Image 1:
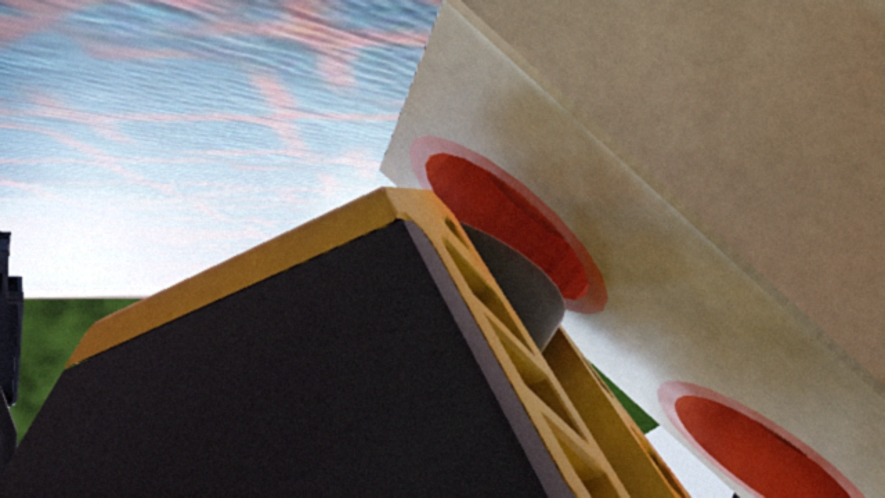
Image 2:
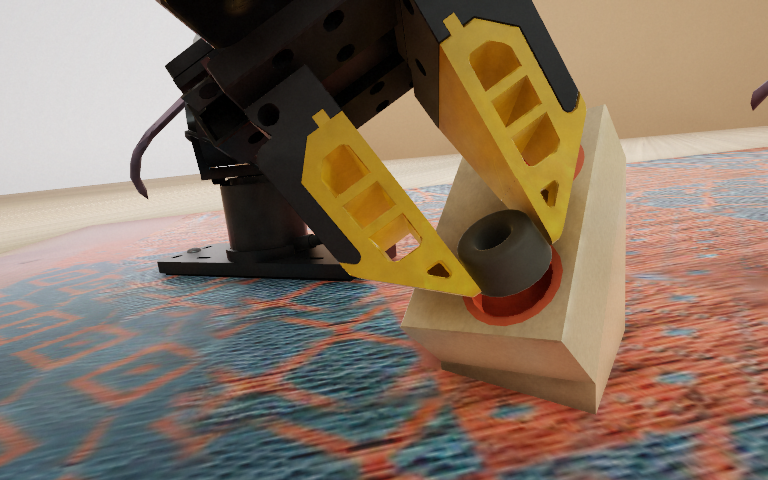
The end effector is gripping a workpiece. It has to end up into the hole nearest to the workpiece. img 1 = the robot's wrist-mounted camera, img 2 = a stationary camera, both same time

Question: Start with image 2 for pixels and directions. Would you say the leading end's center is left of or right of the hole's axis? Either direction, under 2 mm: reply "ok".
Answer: Right

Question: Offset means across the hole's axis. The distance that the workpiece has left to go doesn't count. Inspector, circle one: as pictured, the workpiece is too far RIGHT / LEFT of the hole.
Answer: Right

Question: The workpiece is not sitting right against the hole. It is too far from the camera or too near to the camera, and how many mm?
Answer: Too near to the camera, by 1.2 mm.

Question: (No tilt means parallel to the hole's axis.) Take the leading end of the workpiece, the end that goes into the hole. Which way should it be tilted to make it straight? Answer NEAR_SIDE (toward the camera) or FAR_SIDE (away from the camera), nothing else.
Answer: FAR_SIDE

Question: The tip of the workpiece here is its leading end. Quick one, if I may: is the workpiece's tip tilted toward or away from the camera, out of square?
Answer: Toward
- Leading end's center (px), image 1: [480, 264]
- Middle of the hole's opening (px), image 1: [503, 229]
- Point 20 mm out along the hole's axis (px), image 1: [402, 344]
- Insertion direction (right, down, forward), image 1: [0.65, -0.72, 0.25]
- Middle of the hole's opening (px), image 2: [509, 278]
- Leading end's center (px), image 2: [511, 267]
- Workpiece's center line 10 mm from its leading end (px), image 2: [497, 243]
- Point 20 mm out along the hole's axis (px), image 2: [480, 242]
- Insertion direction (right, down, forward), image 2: [0.58, 0.57, 0.58]
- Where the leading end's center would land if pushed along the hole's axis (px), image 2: [517, 275]
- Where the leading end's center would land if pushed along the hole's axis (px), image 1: [503, 237]
